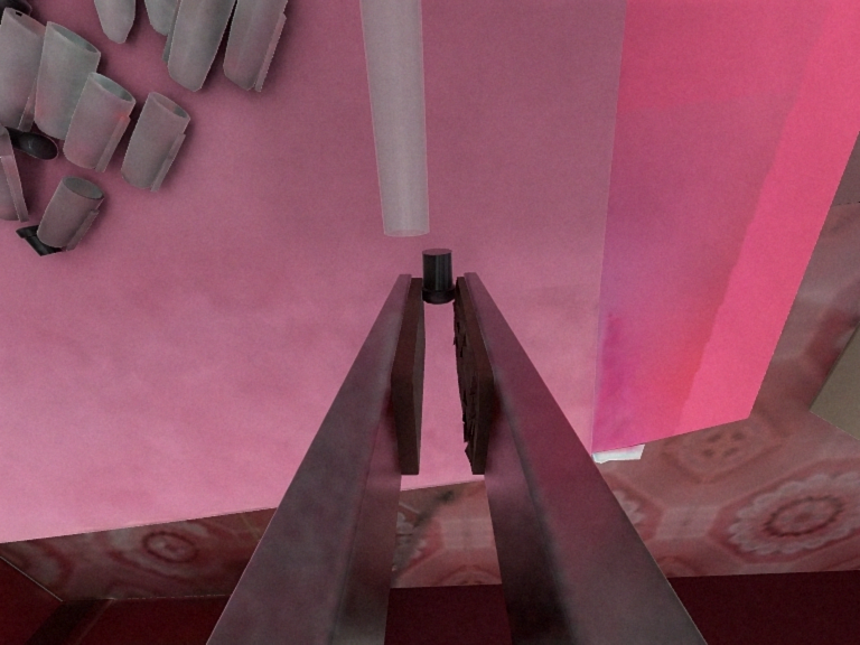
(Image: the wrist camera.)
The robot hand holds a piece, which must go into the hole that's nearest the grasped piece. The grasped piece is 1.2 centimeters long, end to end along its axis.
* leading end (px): [436, 251]
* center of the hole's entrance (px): [406, 232]
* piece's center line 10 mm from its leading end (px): [438, 292]
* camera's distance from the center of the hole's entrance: 6.3 cm
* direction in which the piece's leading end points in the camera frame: [-0.05, -0.89, -0.45]
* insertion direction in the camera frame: [-0.04, -0.89, -0.46]
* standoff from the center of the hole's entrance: 5.0 mm
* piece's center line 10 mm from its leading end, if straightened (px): [437, 291]
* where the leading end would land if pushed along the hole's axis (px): [436, 228]
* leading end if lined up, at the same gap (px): [408, 256]

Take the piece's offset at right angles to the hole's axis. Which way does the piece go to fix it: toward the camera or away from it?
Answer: Toward the camera, 3.4 mm.

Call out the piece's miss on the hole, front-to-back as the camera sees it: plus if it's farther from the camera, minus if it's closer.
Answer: +3.4 mm

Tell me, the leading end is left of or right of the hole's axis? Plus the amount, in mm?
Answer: right, 6.4 mm

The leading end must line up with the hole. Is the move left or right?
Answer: left

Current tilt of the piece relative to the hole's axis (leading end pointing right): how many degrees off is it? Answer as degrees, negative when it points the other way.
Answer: 0

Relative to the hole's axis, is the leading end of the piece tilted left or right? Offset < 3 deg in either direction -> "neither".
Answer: neither

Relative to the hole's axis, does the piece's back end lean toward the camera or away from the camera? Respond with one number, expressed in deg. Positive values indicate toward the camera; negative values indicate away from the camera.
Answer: 1
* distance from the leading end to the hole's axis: 7.3 mm
